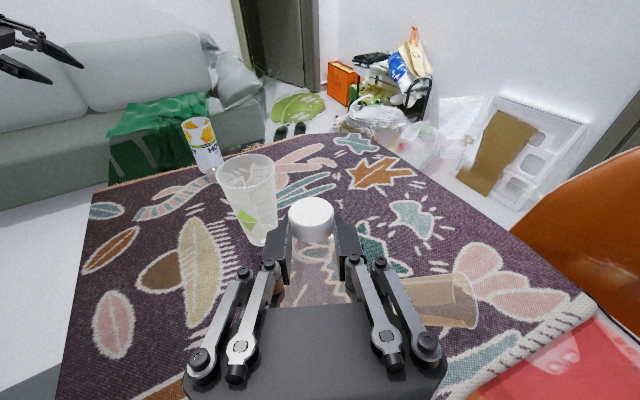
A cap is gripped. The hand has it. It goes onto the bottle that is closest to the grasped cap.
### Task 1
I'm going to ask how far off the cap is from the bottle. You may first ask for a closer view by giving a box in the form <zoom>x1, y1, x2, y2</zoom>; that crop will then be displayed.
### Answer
<zoom>270, 190, 370, 290</zoom>
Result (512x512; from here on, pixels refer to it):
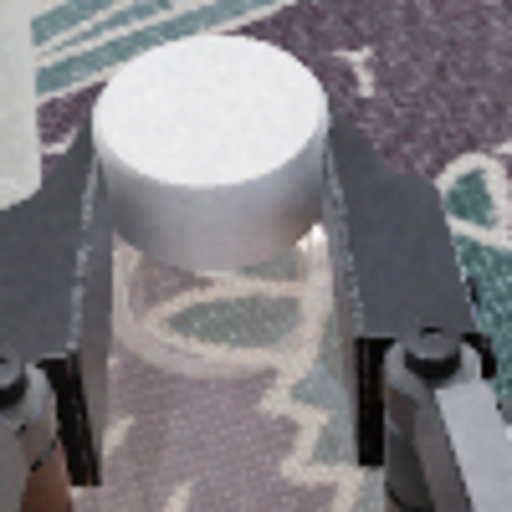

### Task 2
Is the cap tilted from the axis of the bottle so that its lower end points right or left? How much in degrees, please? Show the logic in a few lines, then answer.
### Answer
Lower end at (216, 184)
10 mm back along its center line: (212, 134)
If it were straight, that would be at (212, 137)
The difference has a component of 0.6 px left
At about 7.2 px/mm, that's 0.6 / 7.2 = 0.1 mm
Its rear end leans asin(0.1 / 10) = 1° that way, so its lower end points right
=> 1° right

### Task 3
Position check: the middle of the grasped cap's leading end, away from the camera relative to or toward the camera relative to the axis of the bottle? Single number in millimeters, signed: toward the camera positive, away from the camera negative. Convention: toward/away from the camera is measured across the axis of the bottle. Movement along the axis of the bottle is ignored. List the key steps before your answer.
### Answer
Lower end at (216, 184), bottle at (219, 267)
Gap along the axis ≈ 19.5 mm
Pushed straight on, it lands at (221, 269)
Its miss has a component of 1.5 px toward the camera
Scale that way ≈ 5.19 px/mm
Offset = 1.5 / 5.19 = 0.3 mm
=> 0.3

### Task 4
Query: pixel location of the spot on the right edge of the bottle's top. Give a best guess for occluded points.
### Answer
(338, 258)

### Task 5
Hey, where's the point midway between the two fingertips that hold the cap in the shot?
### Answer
(212, 114)
